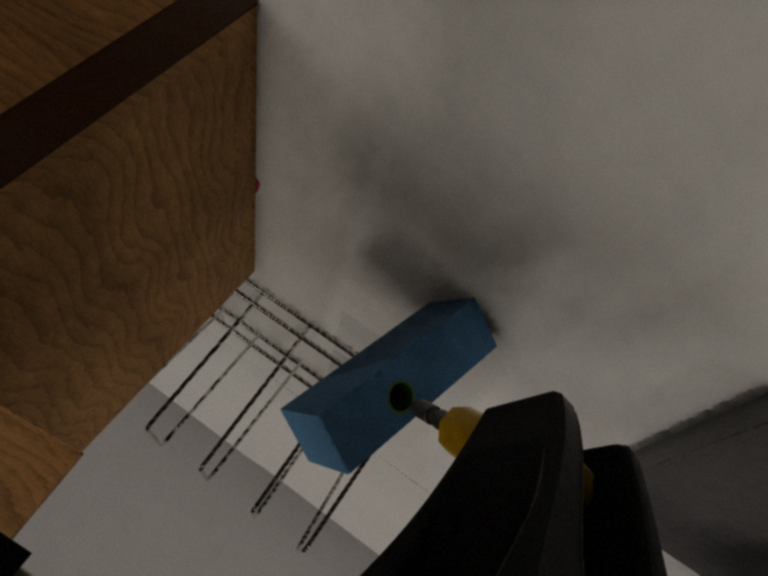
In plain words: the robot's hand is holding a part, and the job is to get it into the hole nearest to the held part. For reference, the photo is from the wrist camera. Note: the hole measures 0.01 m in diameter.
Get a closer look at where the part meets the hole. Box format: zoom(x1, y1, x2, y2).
zoom(300, 300, 510, 510)
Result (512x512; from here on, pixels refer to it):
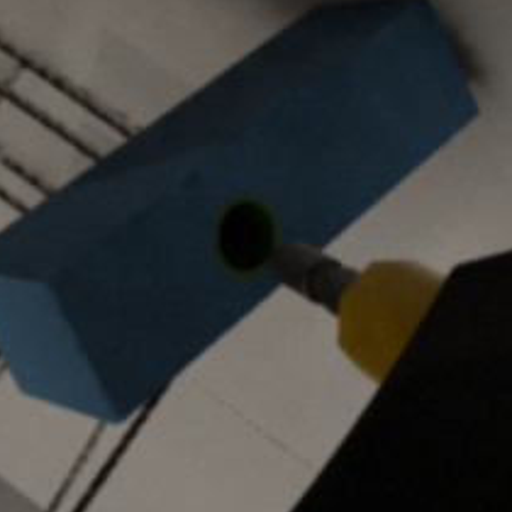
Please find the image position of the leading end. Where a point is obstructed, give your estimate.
(277, 254)
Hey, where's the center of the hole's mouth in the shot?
(246, 236)
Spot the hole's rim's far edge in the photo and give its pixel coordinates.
(273, 239)
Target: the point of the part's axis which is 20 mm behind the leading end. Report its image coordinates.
(348, 294)
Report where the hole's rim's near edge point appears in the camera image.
(218, 233)
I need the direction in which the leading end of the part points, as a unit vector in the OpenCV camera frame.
[-0.38, -0.05, 0.93]
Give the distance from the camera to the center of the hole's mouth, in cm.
20.3 cm
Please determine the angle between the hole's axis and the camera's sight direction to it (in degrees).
36.2
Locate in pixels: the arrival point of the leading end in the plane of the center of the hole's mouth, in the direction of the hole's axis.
(210, 246)
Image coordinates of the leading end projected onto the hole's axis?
(315, 243)
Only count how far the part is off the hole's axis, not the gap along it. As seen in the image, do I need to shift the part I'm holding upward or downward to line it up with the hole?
upward
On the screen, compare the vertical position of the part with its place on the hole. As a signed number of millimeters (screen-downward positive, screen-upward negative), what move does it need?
-2.0 mm
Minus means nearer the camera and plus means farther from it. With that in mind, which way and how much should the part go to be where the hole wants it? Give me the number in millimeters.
+6.2 mm
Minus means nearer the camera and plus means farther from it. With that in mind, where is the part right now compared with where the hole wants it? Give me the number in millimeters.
-6.2 mm
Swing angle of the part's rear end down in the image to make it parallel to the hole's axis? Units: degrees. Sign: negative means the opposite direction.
-10.6
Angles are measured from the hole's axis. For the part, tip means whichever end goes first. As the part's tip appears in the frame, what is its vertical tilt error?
Tip tilted up
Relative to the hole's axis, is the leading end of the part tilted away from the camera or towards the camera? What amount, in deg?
10.6° away
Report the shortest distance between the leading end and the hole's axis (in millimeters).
6.5
